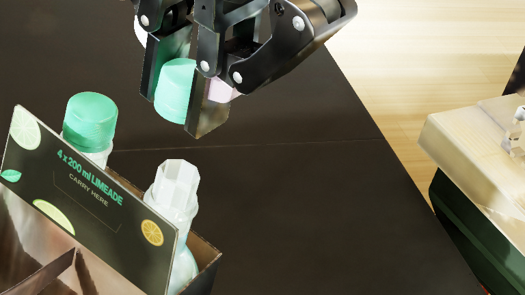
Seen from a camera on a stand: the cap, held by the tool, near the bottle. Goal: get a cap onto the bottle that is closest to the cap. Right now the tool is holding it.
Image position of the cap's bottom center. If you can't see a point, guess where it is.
(180, 107)

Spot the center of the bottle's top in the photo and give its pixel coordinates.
(179, 172)

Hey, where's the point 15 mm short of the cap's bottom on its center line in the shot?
(186, 81)

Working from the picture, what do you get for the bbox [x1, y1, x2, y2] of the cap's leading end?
[153, 91, 206, 124]

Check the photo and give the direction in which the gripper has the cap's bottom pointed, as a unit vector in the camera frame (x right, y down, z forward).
[-0.23, 0.77, 0.59]

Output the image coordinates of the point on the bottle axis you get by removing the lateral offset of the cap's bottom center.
(193, 118)

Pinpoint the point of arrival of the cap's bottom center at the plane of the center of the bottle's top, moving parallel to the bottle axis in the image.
(166, 162)

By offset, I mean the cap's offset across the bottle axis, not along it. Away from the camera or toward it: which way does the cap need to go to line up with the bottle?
toward

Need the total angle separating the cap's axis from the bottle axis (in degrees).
1°
